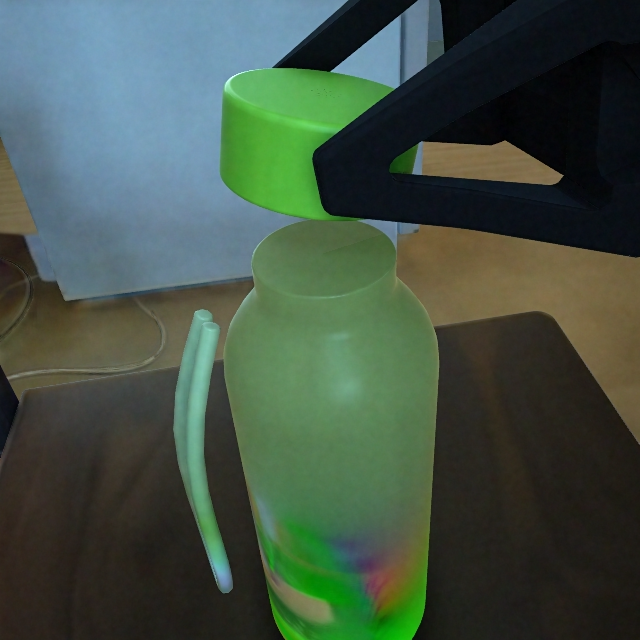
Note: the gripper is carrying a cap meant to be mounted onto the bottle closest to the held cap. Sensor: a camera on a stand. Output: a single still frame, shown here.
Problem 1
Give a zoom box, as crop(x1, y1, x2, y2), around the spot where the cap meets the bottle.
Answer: crop(90, 70, 430, 410)
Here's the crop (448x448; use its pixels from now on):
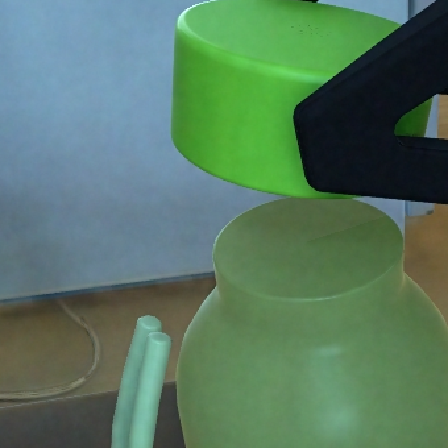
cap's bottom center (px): (295, 145)
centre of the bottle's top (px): (307, 241)
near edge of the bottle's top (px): (311, 299)
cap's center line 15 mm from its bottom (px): (305, 69)
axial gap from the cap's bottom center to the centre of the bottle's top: 24.1 mm
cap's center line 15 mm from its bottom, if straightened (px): (290, 71)
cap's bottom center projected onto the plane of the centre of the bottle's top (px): (302, 249)
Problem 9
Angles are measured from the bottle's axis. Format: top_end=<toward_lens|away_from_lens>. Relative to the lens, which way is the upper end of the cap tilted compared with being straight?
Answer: top_end=away_from_lens
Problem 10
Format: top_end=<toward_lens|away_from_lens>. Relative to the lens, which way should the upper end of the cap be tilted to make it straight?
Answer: top_end=toward_lens
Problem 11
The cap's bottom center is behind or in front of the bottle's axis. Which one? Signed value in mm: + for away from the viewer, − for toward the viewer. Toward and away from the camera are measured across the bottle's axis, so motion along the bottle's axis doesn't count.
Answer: -3.0
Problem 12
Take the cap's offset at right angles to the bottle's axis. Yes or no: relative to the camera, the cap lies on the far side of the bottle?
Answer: No
